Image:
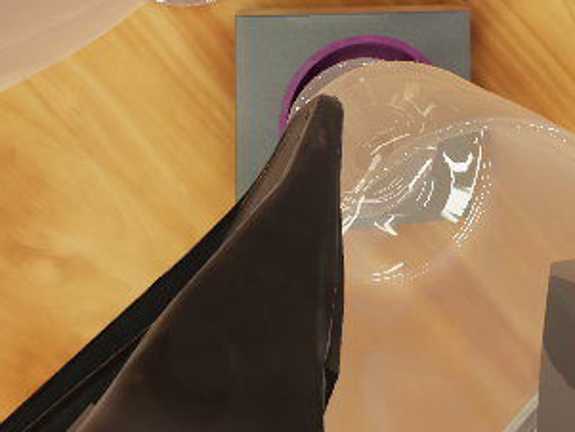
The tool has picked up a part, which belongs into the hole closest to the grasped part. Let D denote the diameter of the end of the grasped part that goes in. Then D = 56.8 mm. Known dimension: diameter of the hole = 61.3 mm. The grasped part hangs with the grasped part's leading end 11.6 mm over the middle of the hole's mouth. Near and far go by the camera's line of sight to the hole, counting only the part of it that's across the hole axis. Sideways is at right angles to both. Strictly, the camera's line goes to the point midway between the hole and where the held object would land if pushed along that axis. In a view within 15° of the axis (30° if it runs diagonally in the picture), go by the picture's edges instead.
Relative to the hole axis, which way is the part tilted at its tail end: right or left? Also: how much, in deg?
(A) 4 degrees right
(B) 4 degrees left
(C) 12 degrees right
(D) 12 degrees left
A
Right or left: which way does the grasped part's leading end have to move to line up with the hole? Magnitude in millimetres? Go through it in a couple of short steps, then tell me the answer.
Leading end at (362, 135), hole at (366, 121)
Gap along the axis ≈ 11.6 mm
Pushed straight in, it lands at (358, 125)
Its miss has a component of 9.7 px left
Scale that way ≈ 2.61 px/mm
Offset = 9.7 / 2.61 = 3.7 mm
=> right, 3.7 mm
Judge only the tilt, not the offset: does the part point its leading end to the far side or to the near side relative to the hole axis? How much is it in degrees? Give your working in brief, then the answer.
Leading end at (362, 135)
50 mm back along its center line: (396, 183)
If it were straight, that would be at (389, 194)
The difference has a component of 5.4 px to the near side
At about 3.45 px/mm, that's 5.4 / 3.45 = 1.6 mm
Its tail end leans asin(1.6 / 50) = 2° that way, so its leading end points to the far side
=> far side, 2 degrees
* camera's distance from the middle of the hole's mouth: 22.5 cm
